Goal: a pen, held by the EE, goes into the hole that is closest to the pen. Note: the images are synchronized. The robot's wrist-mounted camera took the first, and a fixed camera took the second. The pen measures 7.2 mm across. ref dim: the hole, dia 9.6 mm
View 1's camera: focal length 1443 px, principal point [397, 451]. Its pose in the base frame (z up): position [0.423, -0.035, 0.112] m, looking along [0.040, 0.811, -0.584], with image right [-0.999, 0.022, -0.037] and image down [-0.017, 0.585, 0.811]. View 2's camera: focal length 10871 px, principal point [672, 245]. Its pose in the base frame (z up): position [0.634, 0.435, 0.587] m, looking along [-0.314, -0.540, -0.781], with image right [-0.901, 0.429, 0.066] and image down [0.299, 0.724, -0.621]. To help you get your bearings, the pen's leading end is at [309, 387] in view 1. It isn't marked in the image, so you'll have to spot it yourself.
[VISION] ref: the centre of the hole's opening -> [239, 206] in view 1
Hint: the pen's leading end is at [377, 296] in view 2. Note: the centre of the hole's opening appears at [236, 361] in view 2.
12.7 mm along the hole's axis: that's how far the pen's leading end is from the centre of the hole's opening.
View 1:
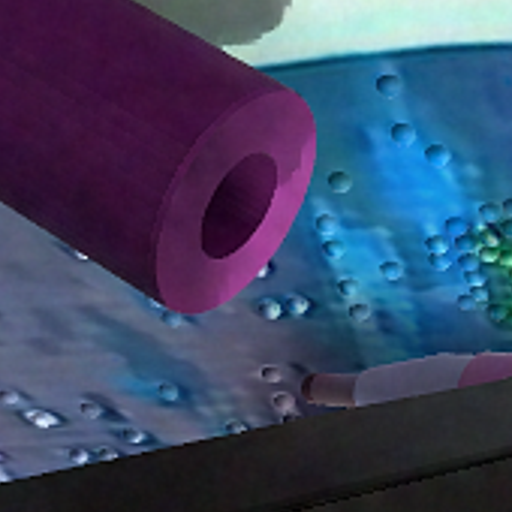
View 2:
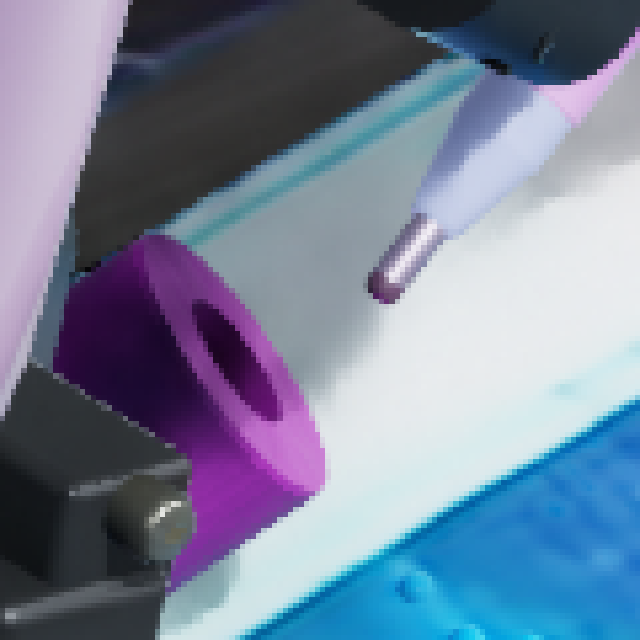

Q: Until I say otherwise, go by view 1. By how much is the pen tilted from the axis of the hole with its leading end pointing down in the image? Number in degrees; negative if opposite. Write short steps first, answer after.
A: Leading end at [309, 387]
10 mm back along its center line: [410, 395]
If it were straight, that would be at [410, 452]
The difference has a component of 49.3 px up in the image
At about 13.03 px/mm, that's 49.3 / 13.03 = 3.8 mm
Its rear end leans asin(3.8 / 10) = 22° that way, so its leading end points down in the image
Answer: 22
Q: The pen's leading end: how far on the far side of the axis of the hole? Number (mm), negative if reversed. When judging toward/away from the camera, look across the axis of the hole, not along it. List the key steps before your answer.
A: View 1: leading end at [309, 387], hole at [239, 206]
View 2: leading end at [377, 296], hole at [236, 361]
Let g be the gap along the axis, d the offset away from view 1's camera, and s the offset downward in view 1
s ≈ 9.4 mm
In view 1 it looks 11.9 mm out along the axis: 0.88 g + 0.47 d - 0.02 s = 11.9
In view 2 it looks 1.6 mm across the axis (down is positive): 1.0 d - 0.03 s = 1.6
Solving: g = 12.7 mm, d = 1.9 mm
Answer: 1.9
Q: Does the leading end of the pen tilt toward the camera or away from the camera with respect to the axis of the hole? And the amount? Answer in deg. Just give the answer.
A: Away, 21 deg
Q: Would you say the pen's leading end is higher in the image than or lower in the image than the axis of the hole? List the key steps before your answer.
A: Leading end at [309, 387], hole at [239, 206]
Gap along the axis ≈ 12.7 mm
Pushed straight in, it lands at [188, 310]
Its miss has a component of 115.7 px down in the image
Scale that way ≈ 12.25 px/mm
Offset = 115.7 / 12.25 = 9.4 mm
Answer: Lower
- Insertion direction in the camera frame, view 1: [-0.80, -0.51, 0.30]
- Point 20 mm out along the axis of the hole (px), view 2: [484, 193]
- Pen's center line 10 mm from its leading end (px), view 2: [470, 173]
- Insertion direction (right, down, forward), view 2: [-0.81, 0.54, 0.22]
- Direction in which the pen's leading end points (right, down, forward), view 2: [-0.59, 0.78, -0.18]
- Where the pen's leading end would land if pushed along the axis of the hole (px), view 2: [218, 403]
